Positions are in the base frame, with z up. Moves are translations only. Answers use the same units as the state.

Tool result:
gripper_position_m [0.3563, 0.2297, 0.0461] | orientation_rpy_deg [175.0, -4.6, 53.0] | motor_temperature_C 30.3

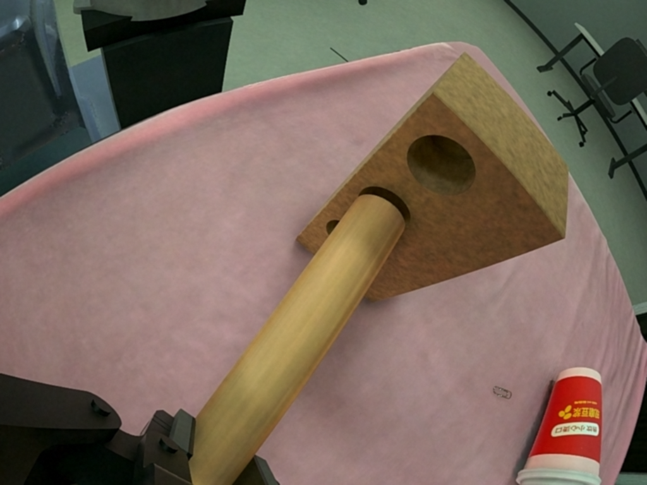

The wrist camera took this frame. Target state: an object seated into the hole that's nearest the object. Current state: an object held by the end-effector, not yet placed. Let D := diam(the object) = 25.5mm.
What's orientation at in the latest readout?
[175.0, -4.6, 53.0]
